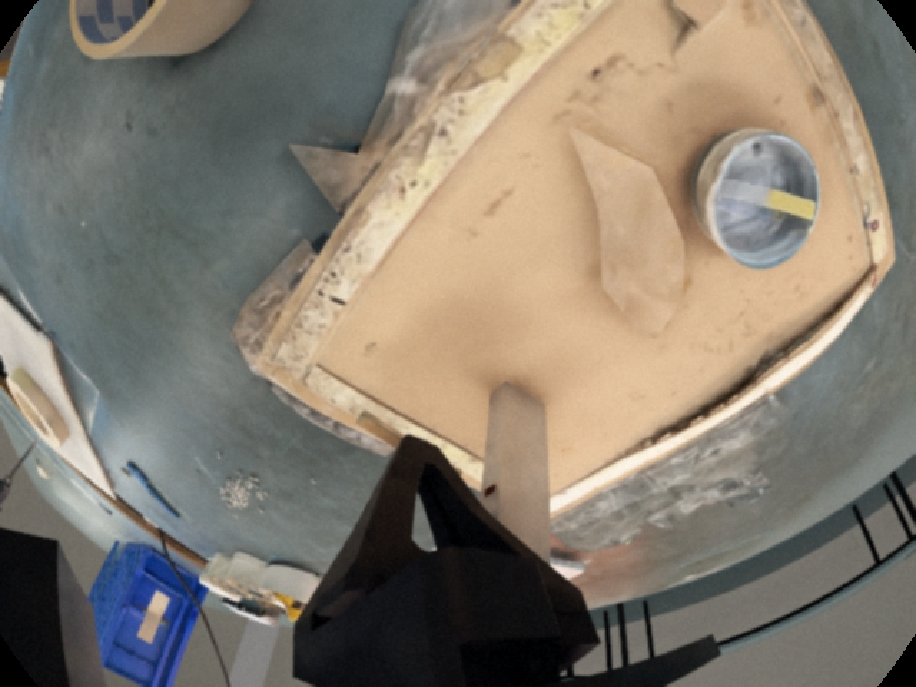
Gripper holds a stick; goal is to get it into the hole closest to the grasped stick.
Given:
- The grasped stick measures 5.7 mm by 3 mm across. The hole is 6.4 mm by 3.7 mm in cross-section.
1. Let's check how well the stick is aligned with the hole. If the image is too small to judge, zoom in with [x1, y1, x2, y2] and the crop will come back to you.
[400, 400, 550, 550]
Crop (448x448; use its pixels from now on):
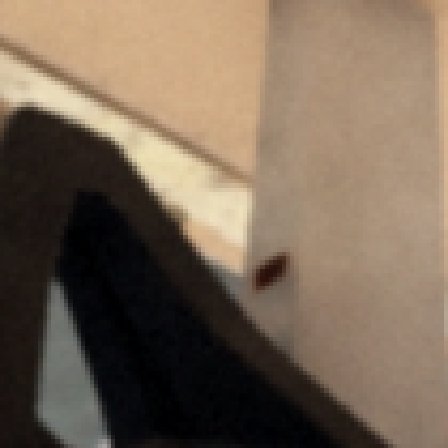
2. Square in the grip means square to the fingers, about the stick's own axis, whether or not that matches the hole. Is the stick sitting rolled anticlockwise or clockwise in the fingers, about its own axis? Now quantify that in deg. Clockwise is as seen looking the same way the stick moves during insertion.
Hard to tell from this view: probably between 22° clockwise and 24° anticlockwise. A closer look or another angle would help.
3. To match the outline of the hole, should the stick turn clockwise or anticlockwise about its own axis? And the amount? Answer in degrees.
Can't tell exactly from this view: probably between 32° clockwise and 13° anticlockwise. I'd look again from closer, or from another side.
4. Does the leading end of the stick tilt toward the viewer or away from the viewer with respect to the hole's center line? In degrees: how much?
Can't tell exactly from this view: somewhere between 21° toward and 7° away. A closer look or another angle would help.
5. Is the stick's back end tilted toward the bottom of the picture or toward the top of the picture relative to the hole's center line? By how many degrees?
Unclear from this view: somewhere between 13° up and 15° down. A closer look or another angle would help.
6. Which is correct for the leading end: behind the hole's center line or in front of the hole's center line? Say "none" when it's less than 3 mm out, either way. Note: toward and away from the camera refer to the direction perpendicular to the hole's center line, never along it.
none
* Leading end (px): (175, 230)
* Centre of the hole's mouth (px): (270, 272)
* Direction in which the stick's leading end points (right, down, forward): [0.81, 0.57, 0.16]
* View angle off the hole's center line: 59°
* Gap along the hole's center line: 15.9 mm
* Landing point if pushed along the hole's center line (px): (271, 274)
